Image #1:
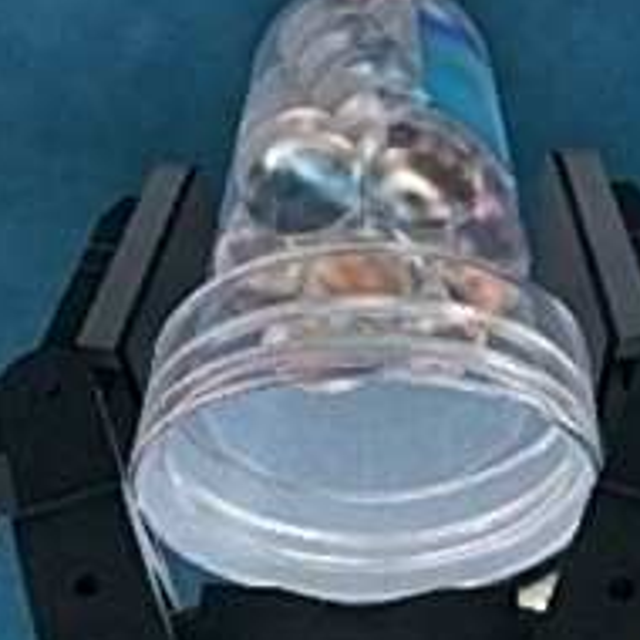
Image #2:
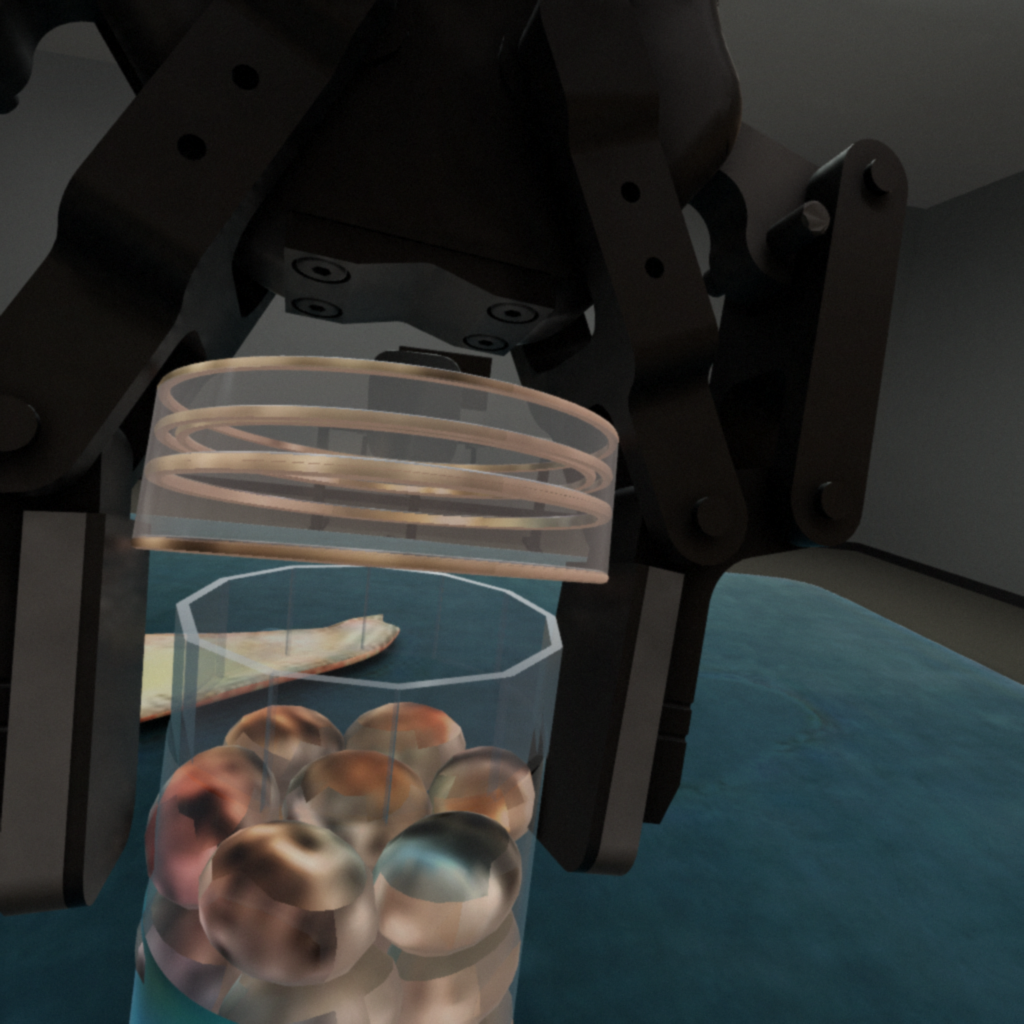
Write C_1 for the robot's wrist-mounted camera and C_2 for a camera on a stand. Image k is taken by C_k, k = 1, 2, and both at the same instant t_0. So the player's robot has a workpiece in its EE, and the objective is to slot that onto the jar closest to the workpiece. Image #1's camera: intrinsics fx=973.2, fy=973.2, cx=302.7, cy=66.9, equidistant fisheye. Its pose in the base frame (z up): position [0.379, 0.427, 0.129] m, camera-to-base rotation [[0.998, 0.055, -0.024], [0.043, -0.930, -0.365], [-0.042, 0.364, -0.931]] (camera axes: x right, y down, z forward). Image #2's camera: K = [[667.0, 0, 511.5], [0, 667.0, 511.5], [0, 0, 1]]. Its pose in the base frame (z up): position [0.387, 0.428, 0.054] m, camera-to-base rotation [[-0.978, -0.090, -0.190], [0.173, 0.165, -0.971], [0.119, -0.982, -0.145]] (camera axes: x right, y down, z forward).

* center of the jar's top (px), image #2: (380, 610)
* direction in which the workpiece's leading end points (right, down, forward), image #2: [-0.08, 0.99, -0.09]
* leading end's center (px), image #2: (384, 567)
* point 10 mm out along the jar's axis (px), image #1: (367, 431)
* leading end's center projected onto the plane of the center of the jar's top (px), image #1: (370, 354)
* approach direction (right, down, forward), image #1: [0.04, -0.36, 0.93]
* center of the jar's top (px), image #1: (366, 381)
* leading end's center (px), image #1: (371, 388)
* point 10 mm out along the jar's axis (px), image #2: (387, 536)

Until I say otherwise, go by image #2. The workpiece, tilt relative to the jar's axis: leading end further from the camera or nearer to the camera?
nearer

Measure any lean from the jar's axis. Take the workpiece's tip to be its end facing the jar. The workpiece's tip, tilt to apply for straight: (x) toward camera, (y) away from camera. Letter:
y

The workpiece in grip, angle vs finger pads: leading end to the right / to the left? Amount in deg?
1.0° right
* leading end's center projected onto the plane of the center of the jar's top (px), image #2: (378, 622)

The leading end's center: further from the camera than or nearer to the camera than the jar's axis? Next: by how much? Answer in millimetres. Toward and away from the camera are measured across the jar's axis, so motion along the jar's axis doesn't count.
5 mm nearer

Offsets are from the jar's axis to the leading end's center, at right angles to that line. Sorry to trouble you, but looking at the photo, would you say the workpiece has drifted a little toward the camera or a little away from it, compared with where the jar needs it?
toward
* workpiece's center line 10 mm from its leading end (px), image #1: (370, 455)

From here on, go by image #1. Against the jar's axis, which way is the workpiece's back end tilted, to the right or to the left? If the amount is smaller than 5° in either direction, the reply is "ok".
ok

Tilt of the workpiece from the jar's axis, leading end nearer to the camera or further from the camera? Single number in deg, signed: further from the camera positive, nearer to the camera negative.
-13.9
